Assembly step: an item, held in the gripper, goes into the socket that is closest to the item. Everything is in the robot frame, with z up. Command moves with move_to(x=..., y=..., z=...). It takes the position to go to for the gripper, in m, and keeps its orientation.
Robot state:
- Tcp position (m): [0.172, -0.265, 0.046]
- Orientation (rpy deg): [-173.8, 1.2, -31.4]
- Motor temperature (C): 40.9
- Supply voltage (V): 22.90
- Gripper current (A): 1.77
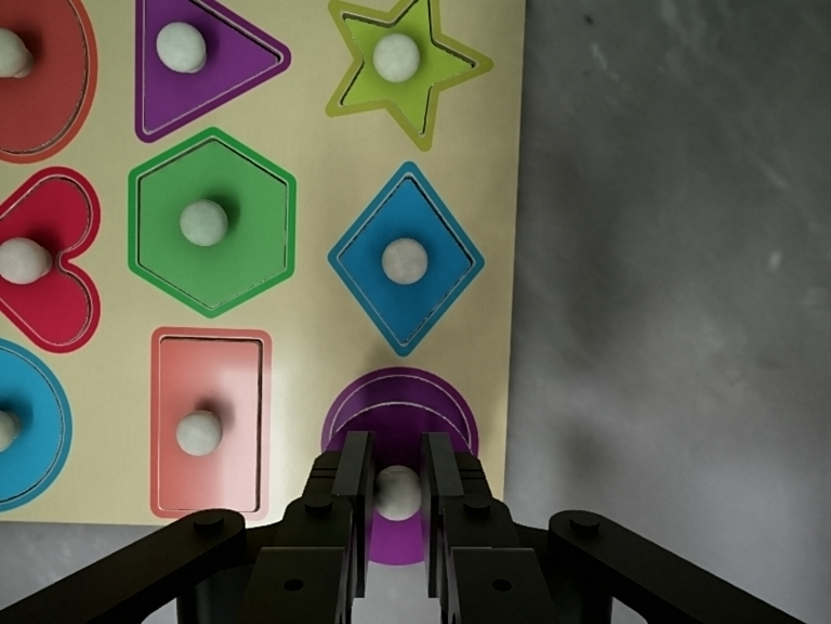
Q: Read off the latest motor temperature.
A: 40.9 C
